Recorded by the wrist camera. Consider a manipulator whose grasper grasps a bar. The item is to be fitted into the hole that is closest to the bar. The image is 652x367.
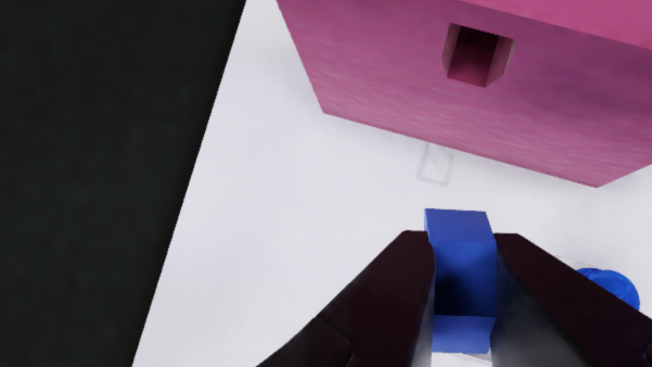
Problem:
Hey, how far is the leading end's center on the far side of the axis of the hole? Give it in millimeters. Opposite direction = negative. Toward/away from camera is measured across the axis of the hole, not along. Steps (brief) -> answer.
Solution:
Leading end at (455, 207), hole at (474, 60)
Gap along the axis ≈ 22.4 mm
Pushed straight in, it lands at (492, 70)
Its miss has a component of 5.3 px away from the camera
Scale that way ≈ 1.96 px/mm
Offset = 5.3 / 1.96 = 2.7 mm
=> 2.7
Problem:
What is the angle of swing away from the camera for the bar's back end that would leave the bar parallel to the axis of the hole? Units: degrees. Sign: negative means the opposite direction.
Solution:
1
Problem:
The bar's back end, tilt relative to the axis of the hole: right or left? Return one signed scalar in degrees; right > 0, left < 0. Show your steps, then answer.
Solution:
Leading end at (455, 207)
20 mm back along its center line: (455, 343)
If it were straight, that would be at (420, 337)
The difference has a component of 35.4 px right
At about 6.86 px/mm, that's 35.4 / 6.86 = 5.2 mm
Its back end leans asin(5.2 / 20) = 15° that way, so its leading end points left
=> 15
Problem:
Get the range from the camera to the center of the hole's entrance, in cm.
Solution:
11.7 cm
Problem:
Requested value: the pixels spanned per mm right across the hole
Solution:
6.6
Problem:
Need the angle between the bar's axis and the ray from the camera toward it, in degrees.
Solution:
83 degrees
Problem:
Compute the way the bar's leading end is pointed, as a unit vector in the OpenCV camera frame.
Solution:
[0.02, -0.98, 0.19]
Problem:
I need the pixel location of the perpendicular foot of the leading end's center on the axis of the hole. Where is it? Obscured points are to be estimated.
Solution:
(436, 200)
